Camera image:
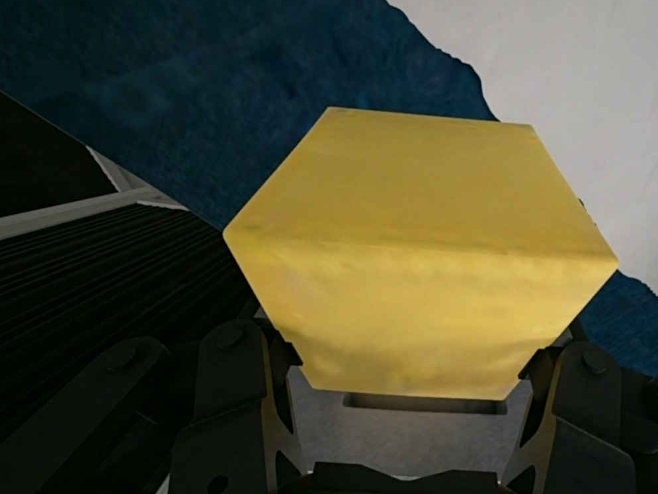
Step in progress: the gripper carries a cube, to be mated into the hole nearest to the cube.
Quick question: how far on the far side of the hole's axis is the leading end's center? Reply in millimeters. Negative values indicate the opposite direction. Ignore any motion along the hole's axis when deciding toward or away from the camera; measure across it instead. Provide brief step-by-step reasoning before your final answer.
Leading end at [413, 317], hole at [427, 335]
Gap along the axis ≈ 26.1 mm
Pushed straight in, it lands at [411, 340]
Its miss has a component of 7.9 px closer to the camera
Scale that way ≈ 1.76 px/mm
Offset = 7.9 / 1.76 = 4.5 mm
Answer: -4.5

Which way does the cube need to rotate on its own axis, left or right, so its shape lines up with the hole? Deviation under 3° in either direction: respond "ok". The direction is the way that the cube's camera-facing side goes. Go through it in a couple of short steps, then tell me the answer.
Across its leading end, its midline runs from [334, 312] to [491, 323]
Matched to the hole, that would run from [334, 312] to [491, 323]
So it's rolled about 0°
Answer: ok

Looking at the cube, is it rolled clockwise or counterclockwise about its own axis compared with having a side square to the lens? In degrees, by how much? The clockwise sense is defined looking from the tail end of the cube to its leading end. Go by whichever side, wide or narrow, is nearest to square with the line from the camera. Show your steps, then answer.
Across its leading end, its midline runs from [334, 312] to [491, 323]
Square to the camera, that would run from [335, 310] to [491, 325]
So it's rolled about 1° counterclockwise
Answer: 1° counterclockwise

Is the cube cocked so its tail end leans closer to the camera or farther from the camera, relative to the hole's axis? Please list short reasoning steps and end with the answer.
If it were straight, the cube would be seen about 27° from end-on
It's seen about 35° from end-on
Its tail end leans 35 - 27 = 8° farther from the camera, so its leading end points closer to the camera
Answer: farther

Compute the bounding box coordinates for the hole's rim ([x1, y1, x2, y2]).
[341, 272, 508, 417]

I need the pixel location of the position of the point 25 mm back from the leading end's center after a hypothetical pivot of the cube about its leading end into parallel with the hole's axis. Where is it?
[416, 286]

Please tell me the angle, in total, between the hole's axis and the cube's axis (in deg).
8
